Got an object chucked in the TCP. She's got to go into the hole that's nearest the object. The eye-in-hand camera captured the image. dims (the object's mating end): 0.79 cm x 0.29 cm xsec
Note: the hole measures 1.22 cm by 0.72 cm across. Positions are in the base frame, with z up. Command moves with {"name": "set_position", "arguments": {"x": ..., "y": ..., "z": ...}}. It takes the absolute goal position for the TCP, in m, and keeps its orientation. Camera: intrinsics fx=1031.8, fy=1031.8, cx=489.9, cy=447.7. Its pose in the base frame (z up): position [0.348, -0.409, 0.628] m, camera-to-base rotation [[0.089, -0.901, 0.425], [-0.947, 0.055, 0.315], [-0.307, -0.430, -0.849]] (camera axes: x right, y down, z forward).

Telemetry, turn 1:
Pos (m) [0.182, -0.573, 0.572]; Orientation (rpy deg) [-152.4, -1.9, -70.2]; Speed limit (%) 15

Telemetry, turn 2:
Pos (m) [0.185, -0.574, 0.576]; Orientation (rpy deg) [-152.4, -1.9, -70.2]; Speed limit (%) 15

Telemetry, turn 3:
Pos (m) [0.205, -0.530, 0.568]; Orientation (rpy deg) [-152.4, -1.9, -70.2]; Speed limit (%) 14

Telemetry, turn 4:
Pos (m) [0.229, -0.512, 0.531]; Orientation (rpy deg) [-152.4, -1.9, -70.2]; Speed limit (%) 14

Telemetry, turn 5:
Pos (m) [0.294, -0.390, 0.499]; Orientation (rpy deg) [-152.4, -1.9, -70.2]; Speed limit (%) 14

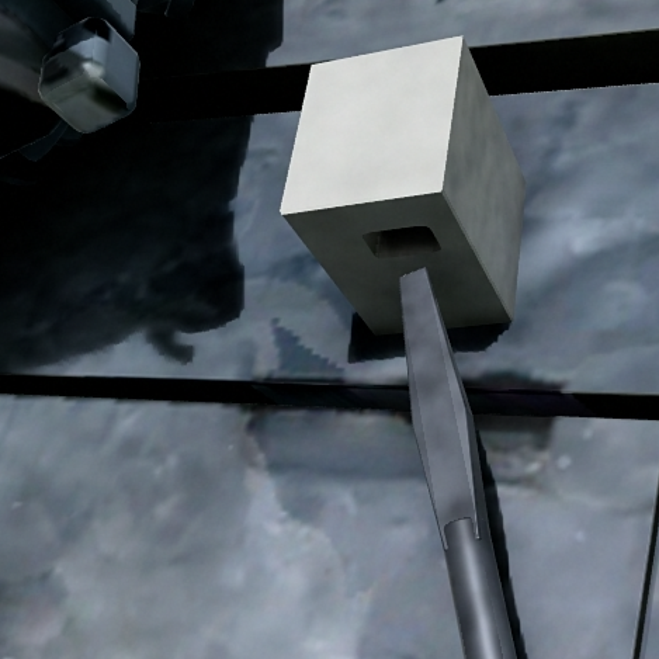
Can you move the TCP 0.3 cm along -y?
{"name": "set_position", "arguments": {"x": 0.294, "y": -0.393, "z": 0.499}}

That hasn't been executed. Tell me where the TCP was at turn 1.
[0.182, -0.573, 0.572]

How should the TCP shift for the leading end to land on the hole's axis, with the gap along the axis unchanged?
{"name": "set_position", "arguments": {"x": 0.294, "y": -0.389, "z": 0.502}}
